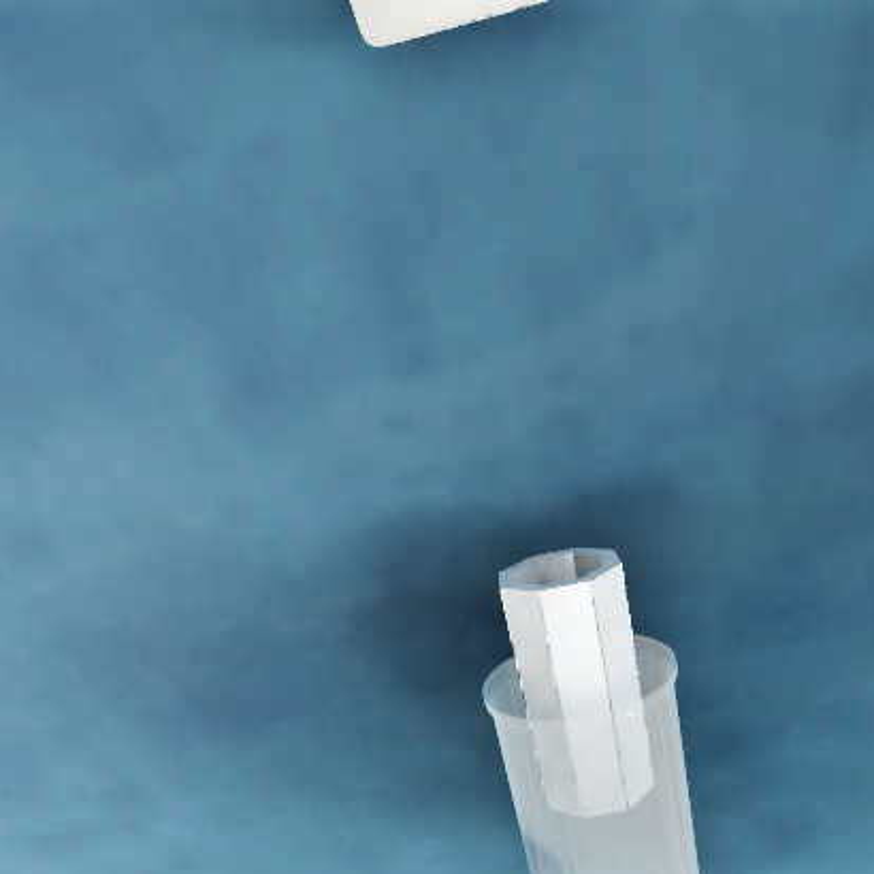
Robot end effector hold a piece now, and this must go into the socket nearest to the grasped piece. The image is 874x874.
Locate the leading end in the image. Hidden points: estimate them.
(558, 568)

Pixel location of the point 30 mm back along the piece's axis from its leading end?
(606, 827)

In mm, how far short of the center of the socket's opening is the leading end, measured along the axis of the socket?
40.9 mm

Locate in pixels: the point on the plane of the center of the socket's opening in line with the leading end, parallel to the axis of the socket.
(430, 32)

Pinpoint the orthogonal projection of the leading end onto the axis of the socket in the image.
(590, 561)

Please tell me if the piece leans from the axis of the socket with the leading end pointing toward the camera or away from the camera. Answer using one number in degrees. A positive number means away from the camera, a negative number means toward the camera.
13.5

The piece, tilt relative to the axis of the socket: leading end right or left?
Right

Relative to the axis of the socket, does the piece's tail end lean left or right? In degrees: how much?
Left, 2.6°
